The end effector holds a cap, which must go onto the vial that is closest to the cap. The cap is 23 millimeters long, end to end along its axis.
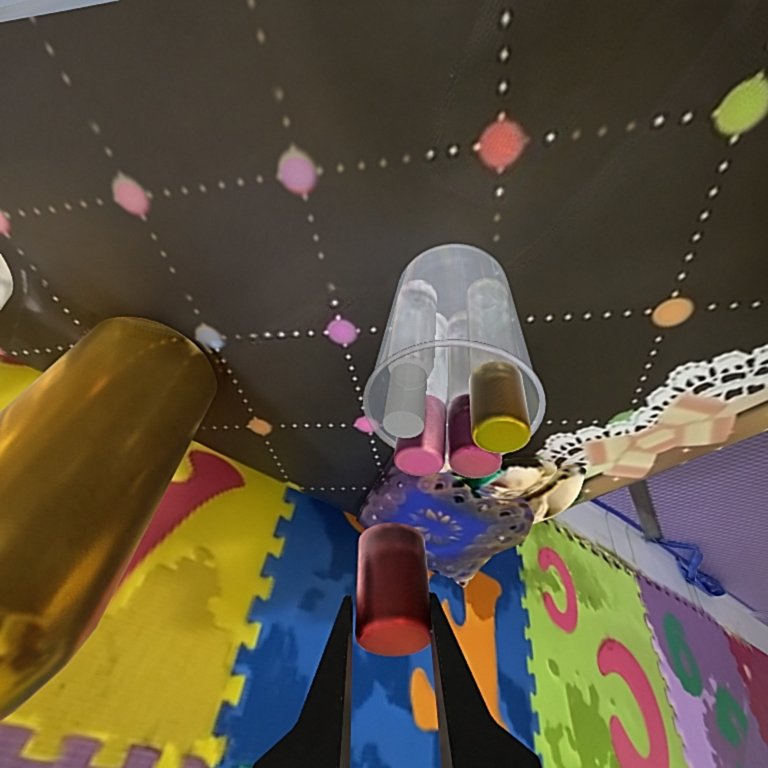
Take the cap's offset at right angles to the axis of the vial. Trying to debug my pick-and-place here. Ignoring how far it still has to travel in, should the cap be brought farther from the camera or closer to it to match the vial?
Closer

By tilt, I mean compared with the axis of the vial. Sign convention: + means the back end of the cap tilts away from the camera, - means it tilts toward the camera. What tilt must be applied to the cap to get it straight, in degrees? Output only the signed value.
+10

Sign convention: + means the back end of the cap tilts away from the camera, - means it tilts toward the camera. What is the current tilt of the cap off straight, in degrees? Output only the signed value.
-10

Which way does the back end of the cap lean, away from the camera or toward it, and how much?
Toward the camera, 10 degrees.

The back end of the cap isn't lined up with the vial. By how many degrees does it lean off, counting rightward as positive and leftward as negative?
+7°

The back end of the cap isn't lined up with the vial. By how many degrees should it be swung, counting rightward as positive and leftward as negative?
-7°
